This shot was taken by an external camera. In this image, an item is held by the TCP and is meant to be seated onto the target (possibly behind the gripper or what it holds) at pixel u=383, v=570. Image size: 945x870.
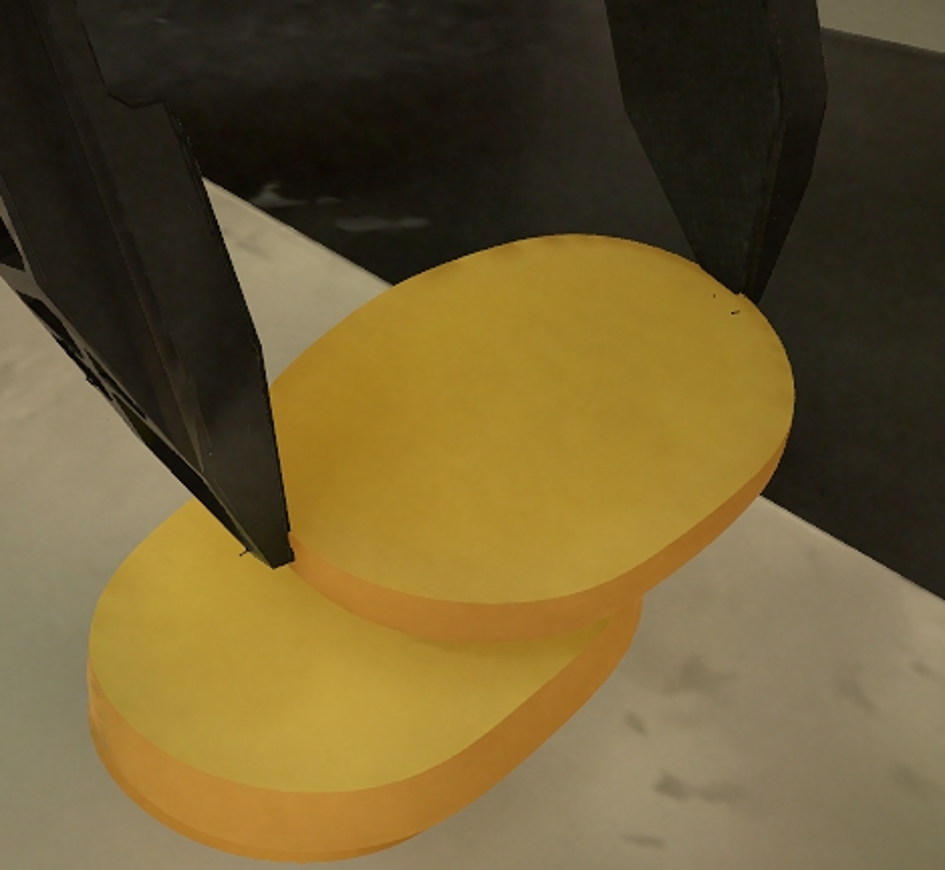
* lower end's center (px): (529, 431)
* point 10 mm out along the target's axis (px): (384, 518)
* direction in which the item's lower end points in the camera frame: [-0.04, 0.67, 0.74]
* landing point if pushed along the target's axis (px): (525, 459)
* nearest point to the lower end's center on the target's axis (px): (383, 542)
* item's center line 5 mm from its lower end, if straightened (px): (533, 404)

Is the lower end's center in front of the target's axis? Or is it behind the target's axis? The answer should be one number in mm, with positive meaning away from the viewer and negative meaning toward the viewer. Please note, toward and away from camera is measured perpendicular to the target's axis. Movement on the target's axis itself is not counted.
+19.5

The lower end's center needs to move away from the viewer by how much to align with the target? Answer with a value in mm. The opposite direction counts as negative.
-19.5

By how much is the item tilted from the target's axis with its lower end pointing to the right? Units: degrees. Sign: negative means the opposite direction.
-1

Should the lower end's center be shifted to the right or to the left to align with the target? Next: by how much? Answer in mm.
left, 16.2 mm

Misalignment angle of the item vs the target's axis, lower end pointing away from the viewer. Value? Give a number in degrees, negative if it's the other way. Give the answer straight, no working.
0
